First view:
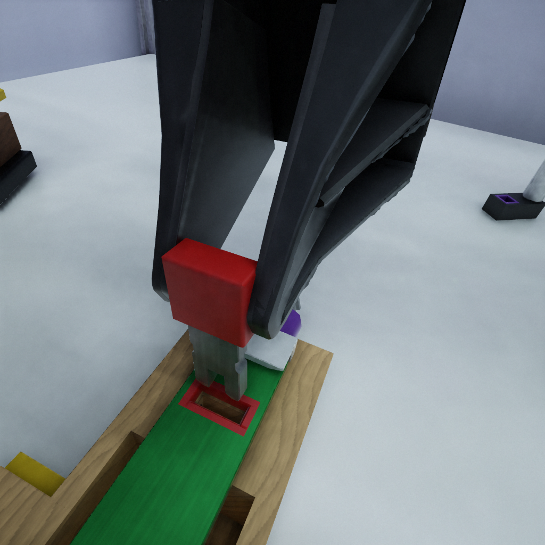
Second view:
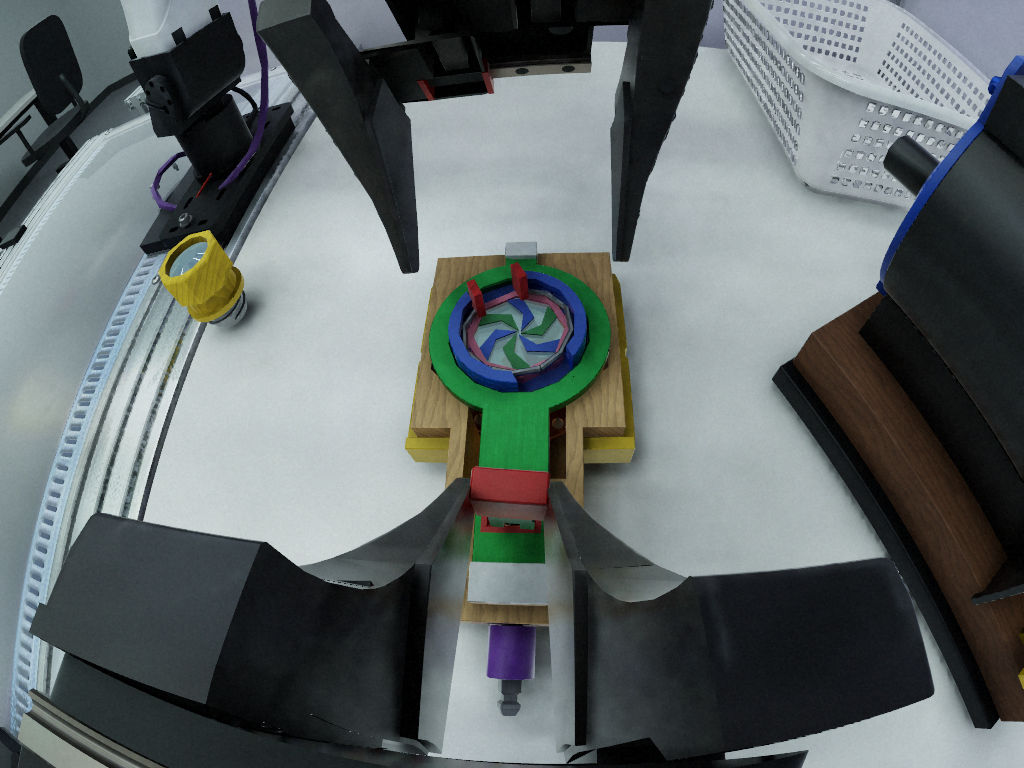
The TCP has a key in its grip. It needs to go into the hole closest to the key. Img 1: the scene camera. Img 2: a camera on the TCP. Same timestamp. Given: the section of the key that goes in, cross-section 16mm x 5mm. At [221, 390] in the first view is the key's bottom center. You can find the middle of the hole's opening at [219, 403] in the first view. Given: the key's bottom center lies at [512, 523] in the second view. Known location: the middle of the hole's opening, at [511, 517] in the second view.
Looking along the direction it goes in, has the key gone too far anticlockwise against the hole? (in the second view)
No
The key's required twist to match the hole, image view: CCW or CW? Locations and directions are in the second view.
CCW
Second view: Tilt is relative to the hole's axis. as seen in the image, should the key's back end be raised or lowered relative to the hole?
it should be raised.
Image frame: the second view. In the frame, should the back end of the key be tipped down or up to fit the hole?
up
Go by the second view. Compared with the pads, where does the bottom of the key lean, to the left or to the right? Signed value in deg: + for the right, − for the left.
0
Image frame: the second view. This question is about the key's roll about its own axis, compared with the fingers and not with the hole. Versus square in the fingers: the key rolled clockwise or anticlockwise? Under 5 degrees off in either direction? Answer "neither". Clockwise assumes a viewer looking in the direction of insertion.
neither
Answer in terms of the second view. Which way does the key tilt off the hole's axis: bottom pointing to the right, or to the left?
left
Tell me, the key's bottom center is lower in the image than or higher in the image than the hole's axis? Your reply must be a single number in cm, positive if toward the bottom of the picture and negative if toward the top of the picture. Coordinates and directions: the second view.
0.3
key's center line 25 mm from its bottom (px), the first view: [217, 338]
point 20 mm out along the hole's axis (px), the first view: [220, 367]
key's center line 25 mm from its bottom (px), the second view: [511, 508]
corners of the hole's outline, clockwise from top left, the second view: [488, 509], [534, 509], [534, 526], [487, 525]
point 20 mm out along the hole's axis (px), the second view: [505, 503]
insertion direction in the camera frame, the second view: [0.09, 0.49, 0.87]
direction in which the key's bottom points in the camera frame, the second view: [0.02, 0.47, 0.88]
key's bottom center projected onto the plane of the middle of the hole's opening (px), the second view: [513, 525]
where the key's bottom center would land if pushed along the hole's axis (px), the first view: [221, 394]
